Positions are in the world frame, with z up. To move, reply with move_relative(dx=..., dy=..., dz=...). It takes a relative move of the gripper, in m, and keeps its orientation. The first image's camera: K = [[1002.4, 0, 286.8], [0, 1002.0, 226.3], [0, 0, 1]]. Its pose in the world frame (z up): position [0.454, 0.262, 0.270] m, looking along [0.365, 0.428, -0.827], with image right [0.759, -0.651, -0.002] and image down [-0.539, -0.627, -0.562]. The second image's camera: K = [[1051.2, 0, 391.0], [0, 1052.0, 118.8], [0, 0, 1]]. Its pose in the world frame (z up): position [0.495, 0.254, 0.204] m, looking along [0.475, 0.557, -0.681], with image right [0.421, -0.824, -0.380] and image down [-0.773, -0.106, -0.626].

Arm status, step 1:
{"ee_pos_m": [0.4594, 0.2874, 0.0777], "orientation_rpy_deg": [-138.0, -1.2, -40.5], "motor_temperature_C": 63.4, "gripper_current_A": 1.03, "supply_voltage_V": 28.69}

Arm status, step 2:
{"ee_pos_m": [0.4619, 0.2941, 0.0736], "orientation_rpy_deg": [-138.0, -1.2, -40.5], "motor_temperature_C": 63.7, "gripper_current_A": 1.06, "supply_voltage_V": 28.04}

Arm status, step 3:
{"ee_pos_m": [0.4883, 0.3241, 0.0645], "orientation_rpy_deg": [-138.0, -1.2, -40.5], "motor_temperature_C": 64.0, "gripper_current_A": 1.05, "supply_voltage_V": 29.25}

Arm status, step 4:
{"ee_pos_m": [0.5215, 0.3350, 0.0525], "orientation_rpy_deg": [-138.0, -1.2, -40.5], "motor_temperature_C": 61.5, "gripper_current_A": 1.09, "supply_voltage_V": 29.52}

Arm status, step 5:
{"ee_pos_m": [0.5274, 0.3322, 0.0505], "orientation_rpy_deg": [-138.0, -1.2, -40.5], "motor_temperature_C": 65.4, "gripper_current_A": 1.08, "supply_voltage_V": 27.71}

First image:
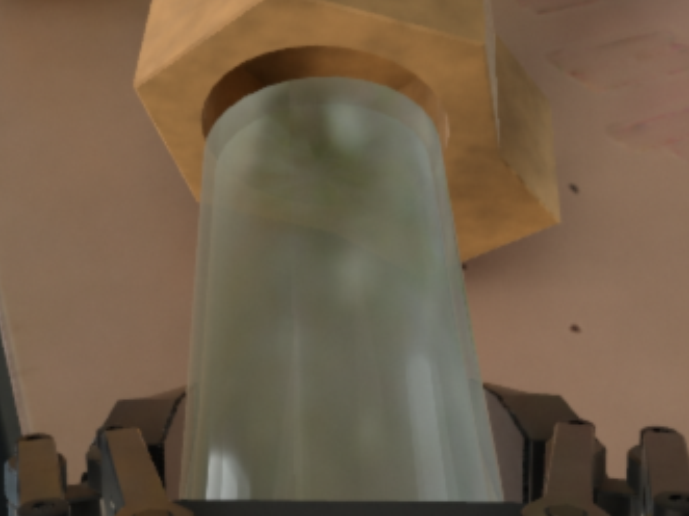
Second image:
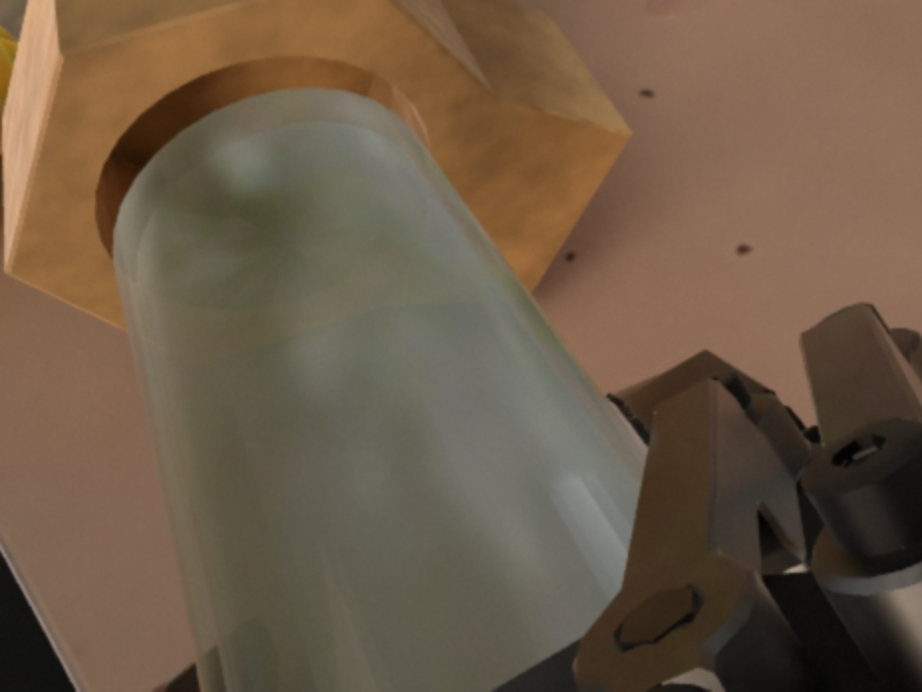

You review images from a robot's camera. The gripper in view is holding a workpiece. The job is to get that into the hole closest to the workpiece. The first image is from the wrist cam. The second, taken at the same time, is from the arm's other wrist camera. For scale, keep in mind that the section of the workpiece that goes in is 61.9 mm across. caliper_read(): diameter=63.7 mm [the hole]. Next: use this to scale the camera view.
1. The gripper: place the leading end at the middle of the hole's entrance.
move_relative(dx=0.0056, dy=0.0054, dz=0.0004)
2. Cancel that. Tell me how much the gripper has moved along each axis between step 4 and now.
[0.0059, -0.0028, -0.0020]
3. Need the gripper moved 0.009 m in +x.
move_relative(dx=0.0090, dy=0.0000, dz=0.0000)
